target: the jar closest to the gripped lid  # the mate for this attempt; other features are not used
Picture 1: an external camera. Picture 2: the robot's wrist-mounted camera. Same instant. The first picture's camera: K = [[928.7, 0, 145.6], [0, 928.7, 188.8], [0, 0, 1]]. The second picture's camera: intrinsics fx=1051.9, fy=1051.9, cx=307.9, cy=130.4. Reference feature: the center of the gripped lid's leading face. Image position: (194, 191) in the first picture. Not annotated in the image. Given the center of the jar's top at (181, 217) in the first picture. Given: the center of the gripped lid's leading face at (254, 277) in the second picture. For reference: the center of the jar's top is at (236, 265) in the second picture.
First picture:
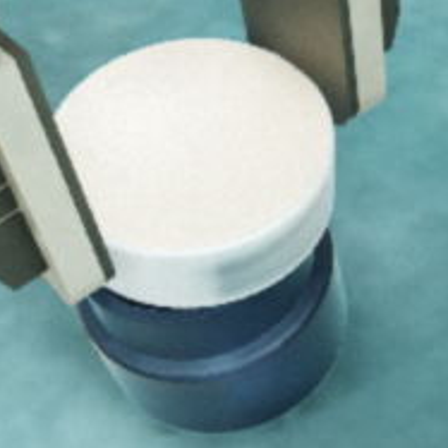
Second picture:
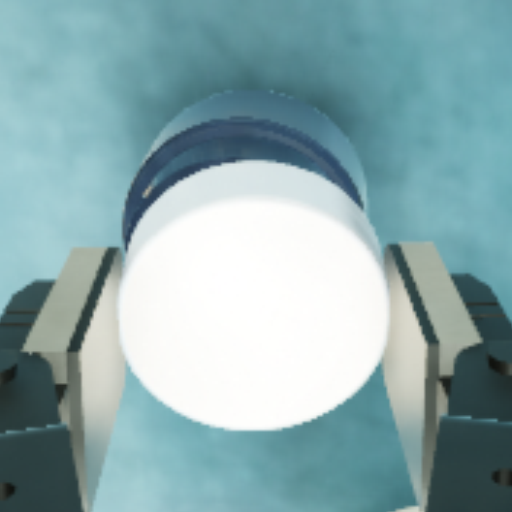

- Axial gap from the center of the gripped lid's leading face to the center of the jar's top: 4 mm
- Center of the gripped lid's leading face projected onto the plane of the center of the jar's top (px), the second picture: (256, 267)
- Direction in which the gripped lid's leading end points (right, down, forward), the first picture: [0.15, 0.63, 0.76]

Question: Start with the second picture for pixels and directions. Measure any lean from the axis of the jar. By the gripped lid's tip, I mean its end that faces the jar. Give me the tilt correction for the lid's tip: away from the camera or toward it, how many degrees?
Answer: Away from the camera, 3.9°
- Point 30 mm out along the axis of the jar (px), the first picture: (122, 72)
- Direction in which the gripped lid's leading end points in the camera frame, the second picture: [-0.05, -0.39, 0.92]
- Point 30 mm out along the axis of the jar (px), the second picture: (211, 363)
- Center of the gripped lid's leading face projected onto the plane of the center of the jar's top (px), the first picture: (199, 206)
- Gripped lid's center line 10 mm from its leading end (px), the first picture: (186, 145)

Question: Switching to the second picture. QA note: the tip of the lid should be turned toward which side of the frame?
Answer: Right

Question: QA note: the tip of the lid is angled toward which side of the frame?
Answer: Left
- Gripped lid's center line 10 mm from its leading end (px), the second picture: (254, 313)

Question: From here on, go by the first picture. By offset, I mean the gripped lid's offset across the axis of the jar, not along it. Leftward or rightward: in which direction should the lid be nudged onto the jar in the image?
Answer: Leftward

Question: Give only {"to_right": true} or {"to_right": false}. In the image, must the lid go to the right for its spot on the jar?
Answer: {"to_right": false}
